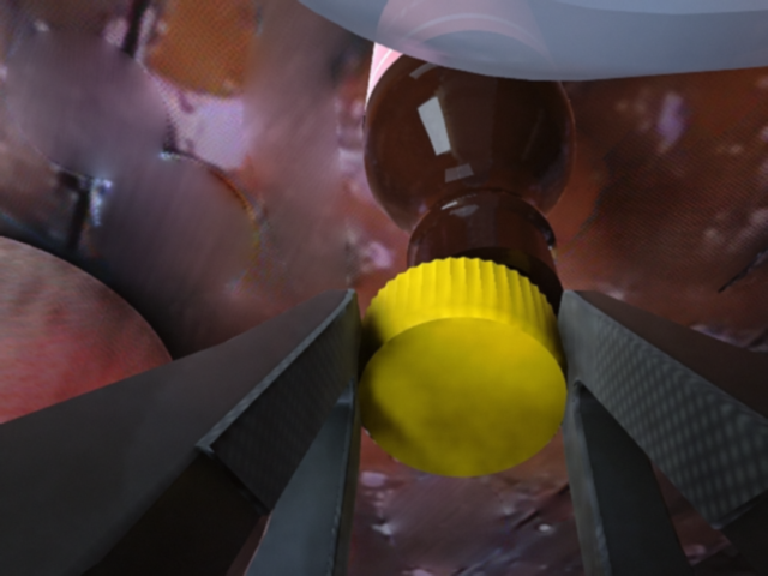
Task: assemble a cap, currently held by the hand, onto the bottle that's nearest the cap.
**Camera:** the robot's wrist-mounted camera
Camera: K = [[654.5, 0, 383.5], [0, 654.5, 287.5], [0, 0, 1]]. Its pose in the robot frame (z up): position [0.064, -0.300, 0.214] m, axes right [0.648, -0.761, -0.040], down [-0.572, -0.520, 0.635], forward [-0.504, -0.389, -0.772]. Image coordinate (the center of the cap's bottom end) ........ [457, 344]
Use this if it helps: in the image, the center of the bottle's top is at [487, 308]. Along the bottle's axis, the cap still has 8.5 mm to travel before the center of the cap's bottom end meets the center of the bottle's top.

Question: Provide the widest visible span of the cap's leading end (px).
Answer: 200

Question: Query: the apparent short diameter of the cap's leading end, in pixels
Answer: 161

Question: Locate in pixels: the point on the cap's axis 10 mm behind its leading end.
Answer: [460, 384]

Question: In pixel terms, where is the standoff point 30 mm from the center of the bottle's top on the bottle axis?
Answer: [505, 458]

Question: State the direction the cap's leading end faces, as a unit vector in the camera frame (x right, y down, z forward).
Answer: [0.07, -0.52, 0.85]

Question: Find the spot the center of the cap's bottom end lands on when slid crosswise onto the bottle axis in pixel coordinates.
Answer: [491, 343]

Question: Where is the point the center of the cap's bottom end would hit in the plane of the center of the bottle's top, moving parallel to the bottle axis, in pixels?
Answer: [455, 308]

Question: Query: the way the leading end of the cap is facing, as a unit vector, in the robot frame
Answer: [-0.09, -0.11, -0.99]

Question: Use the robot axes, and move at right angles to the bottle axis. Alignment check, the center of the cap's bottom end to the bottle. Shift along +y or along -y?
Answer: -y

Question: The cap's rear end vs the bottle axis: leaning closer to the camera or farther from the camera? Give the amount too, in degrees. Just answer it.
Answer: 8 degrees closer

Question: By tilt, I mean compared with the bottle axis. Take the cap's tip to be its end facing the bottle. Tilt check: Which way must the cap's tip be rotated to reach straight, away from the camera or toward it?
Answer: The tip must be rotated 8° toward the camera.

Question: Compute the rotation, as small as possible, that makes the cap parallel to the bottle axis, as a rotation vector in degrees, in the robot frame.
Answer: [7, -5, 0]

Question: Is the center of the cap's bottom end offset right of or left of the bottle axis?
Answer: Left

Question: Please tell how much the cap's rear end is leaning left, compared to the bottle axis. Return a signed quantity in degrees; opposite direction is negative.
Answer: 0

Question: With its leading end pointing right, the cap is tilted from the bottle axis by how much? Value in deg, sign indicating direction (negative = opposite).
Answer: 0
